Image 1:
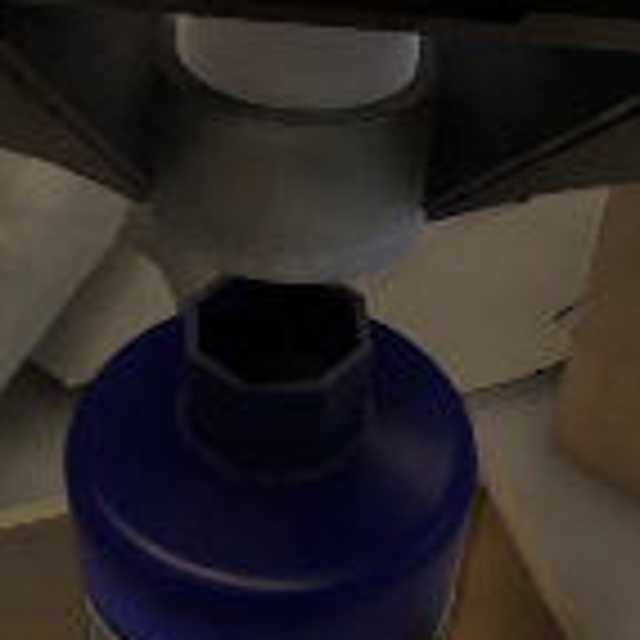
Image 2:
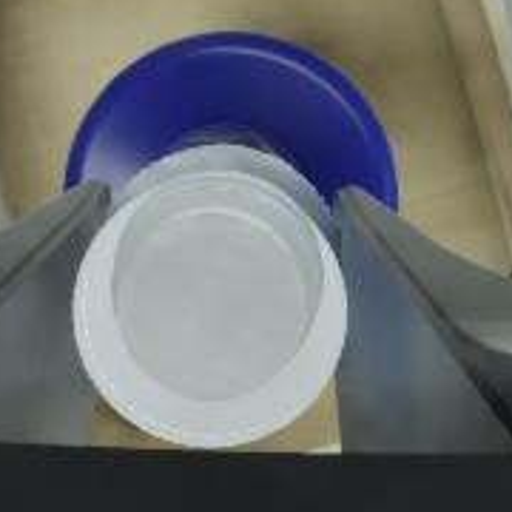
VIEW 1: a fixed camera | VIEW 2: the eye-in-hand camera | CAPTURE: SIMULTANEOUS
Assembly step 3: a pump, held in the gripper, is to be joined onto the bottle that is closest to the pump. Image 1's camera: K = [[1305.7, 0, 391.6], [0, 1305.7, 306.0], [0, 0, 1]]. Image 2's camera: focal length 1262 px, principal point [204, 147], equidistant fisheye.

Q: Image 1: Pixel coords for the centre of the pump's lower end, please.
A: [288, 200]
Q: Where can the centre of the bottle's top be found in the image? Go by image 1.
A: [277, 324]
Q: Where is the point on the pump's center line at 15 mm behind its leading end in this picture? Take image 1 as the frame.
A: [297, 67]
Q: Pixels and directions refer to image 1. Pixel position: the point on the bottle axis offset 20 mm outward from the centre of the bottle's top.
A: [283, 182]
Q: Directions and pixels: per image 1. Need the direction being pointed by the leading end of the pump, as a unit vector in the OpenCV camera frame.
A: [-0.10, 0.78, 0.62]
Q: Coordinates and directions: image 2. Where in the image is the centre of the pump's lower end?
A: [221, 262]
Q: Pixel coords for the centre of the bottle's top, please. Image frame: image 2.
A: [223, 217]
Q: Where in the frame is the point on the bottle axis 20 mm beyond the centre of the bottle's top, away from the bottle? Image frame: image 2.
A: [216, 238]
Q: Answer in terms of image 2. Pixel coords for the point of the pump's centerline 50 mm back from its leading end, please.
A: [209, 315]
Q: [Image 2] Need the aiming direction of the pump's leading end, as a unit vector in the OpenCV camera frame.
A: [0.03, 0.01, 1.00]
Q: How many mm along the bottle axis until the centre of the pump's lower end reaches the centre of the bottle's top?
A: 20 mm
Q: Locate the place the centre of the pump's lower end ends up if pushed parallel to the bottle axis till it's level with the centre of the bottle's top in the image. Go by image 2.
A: [227, 239]
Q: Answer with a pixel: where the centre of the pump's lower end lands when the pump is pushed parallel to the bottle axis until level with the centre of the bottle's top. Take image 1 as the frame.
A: [282, 342]
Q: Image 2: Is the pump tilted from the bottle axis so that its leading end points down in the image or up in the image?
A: Down
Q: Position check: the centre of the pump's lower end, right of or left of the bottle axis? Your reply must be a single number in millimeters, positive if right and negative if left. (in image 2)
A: 1
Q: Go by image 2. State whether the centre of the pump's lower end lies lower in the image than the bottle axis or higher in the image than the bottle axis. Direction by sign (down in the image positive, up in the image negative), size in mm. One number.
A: 3
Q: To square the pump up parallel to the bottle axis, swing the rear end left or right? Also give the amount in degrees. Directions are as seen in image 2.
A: Left, 1.3°
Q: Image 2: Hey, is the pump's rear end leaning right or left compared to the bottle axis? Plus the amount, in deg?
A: Right, 1.3°
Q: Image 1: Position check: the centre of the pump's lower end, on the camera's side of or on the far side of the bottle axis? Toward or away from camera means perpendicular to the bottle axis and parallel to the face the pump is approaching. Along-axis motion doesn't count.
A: Camera's side
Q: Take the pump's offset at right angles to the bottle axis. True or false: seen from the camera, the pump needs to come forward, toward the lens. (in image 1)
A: False
